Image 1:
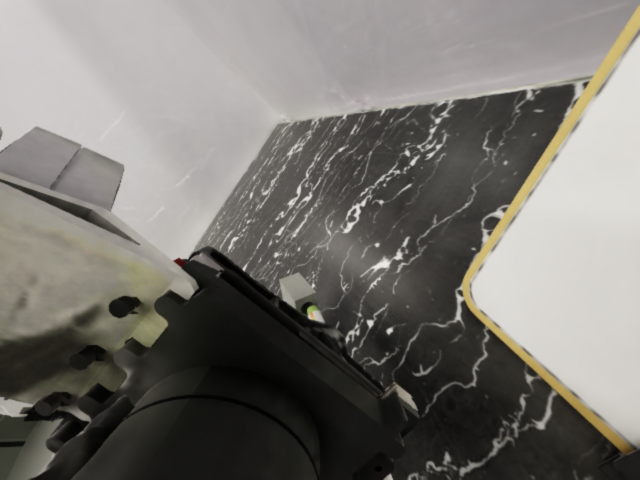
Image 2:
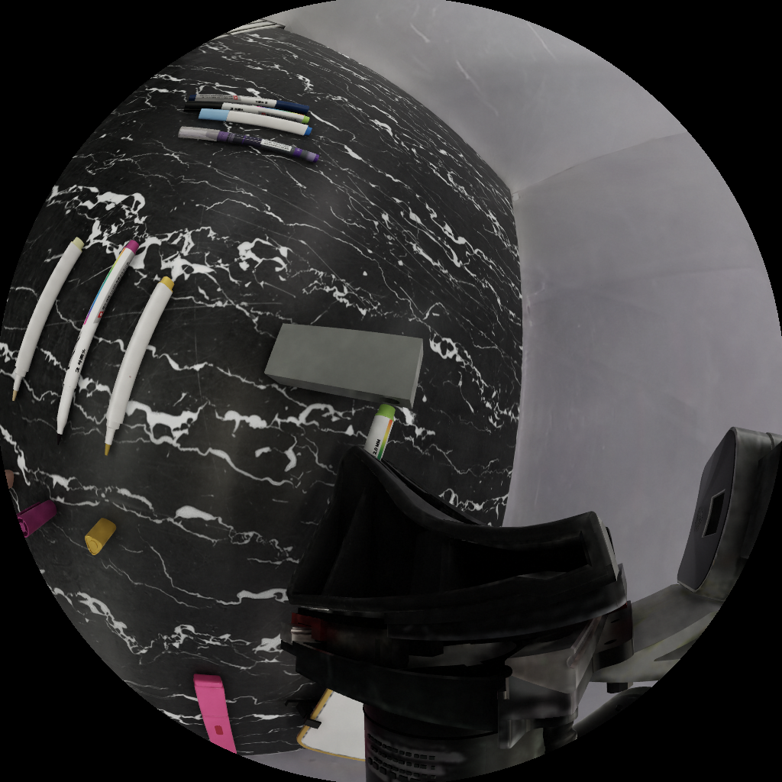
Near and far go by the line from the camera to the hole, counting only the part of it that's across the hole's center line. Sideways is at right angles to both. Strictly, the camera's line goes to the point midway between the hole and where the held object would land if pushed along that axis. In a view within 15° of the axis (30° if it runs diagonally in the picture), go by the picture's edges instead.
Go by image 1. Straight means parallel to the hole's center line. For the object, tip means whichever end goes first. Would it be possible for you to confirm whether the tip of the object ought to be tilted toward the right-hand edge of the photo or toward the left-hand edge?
It ought to be tilted toward the left-hand edge.

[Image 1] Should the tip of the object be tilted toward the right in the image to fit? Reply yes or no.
no

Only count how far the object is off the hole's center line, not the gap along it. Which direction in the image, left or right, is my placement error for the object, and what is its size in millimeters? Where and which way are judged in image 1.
Right, 2.4 mm

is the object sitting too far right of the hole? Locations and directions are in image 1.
yes

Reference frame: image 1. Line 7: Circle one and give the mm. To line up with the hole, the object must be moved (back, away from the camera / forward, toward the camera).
Forward, toward the camera, 1.6 mm

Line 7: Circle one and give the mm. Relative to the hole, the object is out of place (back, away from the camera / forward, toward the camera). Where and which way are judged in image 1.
Back, away from the camera, 1.6 mm
